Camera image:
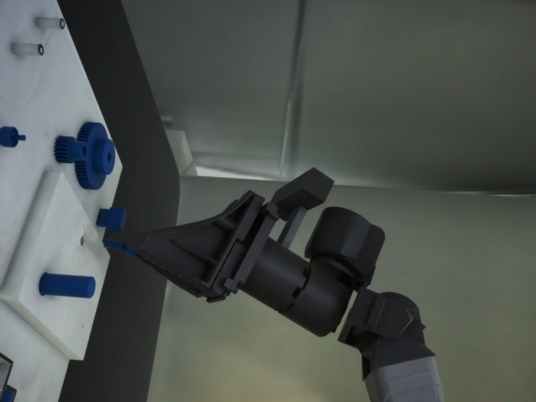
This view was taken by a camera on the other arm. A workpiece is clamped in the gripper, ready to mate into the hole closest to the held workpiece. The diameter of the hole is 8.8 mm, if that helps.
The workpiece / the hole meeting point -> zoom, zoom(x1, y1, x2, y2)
zoom(50, 190, 150, 290)
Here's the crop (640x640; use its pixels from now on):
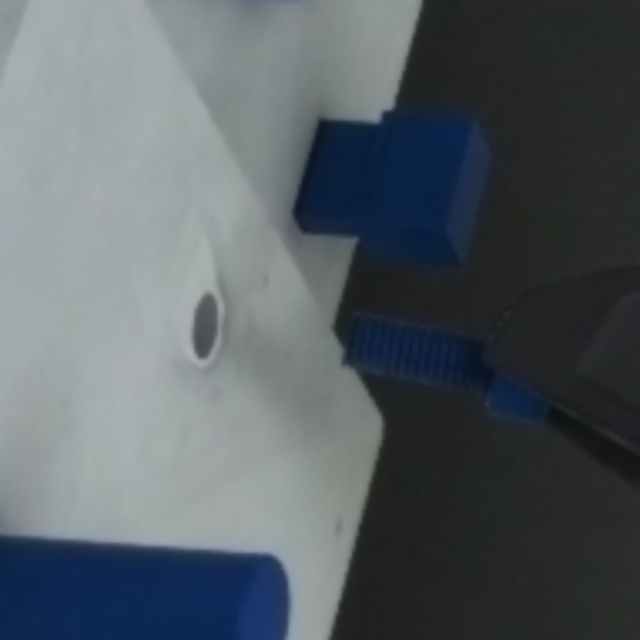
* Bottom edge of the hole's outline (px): (203, 359)
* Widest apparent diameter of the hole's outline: 66 px
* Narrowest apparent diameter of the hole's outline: 25 px

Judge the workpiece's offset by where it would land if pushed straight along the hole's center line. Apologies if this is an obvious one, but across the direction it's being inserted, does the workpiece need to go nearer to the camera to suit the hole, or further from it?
nearer
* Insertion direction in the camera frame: [-1.00, -0.07, 0.05]

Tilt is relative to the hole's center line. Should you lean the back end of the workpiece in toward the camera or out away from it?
toward
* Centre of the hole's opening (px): (206, 326)
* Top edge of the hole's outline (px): (210, 292)

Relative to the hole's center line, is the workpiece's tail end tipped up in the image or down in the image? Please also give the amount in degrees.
Down, 7 deg

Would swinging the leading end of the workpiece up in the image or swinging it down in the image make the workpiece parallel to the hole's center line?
Down
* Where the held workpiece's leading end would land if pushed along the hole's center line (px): (211, 328)
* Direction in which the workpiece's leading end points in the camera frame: [-0.94, -0.22, -0.24]
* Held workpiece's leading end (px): (347, 338)
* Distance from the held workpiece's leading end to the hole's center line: 1.8 mm
